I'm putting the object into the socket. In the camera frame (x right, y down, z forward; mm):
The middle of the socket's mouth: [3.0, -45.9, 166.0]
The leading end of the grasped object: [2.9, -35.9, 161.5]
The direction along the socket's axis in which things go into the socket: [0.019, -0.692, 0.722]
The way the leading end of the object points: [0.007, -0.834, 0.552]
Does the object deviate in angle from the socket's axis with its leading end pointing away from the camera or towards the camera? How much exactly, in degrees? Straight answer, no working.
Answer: towards, 12.7°
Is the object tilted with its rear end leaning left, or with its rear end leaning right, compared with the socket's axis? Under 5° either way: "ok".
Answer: ok
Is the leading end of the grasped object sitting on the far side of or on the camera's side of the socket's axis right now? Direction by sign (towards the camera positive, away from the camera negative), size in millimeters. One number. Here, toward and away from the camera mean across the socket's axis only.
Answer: -4.1
